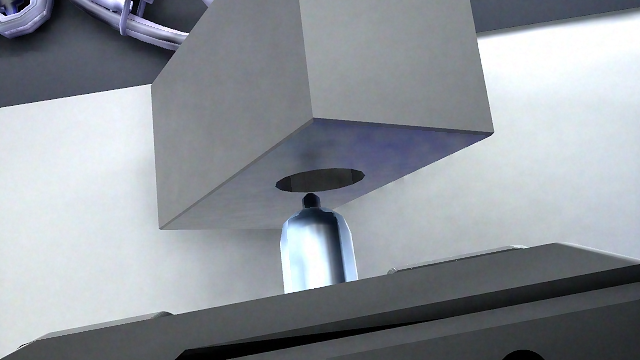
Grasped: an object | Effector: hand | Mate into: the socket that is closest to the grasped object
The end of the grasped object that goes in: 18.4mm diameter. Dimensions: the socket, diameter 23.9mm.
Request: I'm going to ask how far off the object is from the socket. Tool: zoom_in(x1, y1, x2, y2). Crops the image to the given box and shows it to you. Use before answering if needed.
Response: zoom_in(170, 130, 380, 340)
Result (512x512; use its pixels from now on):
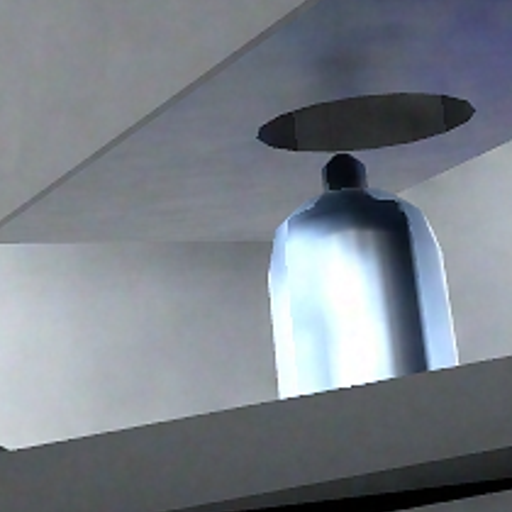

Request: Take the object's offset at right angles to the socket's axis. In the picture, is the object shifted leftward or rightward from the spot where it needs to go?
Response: It's shifted leftward.

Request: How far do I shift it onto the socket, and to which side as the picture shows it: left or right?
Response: 3 mm to the right

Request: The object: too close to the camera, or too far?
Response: Too close

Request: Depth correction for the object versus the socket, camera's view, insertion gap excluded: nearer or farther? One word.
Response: farther

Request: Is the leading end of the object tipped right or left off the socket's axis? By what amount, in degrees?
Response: left, 0.6°

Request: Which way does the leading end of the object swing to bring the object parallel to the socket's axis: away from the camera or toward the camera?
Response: toward

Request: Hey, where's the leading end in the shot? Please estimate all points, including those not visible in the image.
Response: (341, 156)

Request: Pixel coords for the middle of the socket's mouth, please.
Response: (366, 124)

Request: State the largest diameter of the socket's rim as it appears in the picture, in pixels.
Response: 217 px

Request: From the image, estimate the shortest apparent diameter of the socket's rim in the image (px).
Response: 53 px

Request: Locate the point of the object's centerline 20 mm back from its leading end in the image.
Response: (363, 333)

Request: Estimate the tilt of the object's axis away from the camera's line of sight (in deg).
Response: 66.5°

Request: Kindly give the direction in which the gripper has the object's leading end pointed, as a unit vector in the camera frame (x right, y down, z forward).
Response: [-0.12, -0.90, 0.42]

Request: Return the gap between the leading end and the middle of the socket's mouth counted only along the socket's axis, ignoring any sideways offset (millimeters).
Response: 4 mm

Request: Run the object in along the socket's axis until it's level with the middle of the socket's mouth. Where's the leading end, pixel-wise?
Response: (337, 122)
